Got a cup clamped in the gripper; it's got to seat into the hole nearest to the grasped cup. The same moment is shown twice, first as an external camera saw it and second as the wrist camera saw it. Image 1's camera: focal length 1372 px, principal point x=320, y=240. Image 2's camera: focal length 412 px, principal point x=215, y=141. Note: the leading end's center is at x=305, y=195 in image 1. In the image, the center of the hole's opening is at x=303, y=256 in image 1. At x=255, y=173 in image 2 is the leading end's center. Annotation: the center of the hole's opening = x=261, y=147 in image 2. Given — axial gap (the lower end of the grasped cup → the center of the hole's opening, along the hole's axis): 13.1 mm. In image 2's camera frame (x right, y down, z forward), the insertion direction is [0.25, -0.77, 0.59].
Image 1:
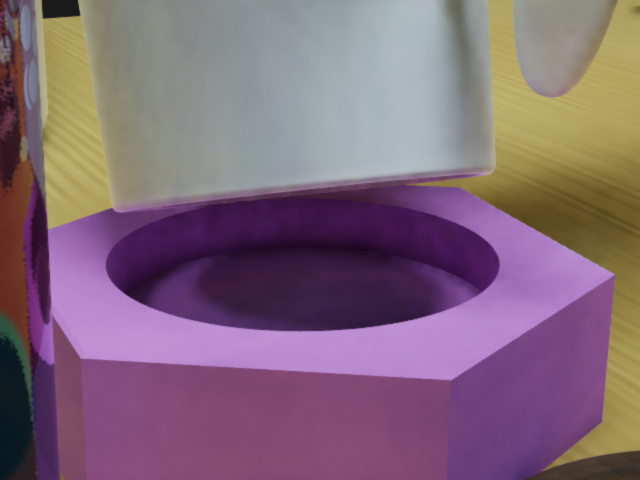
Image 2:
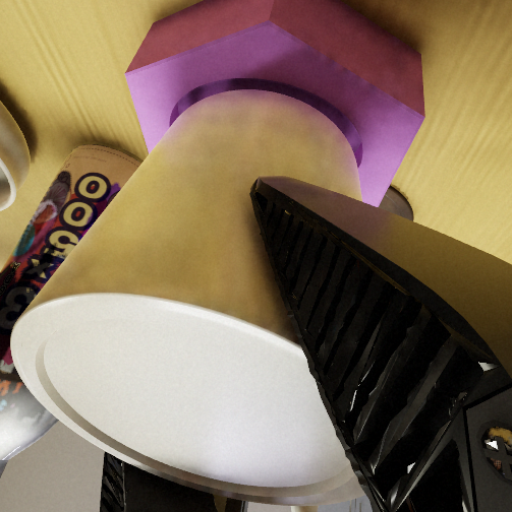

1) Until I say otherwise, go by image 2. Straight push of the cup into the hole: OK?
Not yet. Tilt the cup's rear end 18.6° away from the camera, pivoting on its leading end. Then slide it straight in.
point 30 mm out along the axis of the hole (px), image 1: x=304, y=114
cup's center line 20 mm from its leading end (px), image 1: x=295, y=96
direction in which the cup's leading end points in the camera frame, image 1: [0.09, 1.00, 0.03]
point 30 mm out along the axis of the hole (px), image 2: x=246, y=209
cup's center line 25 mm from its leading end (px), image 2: x=244, y=215
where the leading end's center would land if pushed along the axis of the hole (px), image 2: x=261, y=147
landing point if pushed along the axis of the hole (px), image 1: x=304, y=256
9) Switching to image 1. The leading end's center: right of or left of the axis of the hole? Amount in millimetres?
0 mm
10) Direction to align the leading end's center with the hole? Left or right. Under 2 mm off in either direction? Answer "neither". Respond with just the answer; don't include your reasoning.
neither
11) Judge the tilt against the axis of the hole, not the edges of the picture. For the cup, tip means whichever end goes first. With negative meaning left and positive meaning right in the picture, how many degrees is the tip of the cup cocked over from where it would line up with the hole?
5.9°
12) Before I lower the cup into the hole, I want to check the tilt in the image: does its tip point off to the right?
Yes
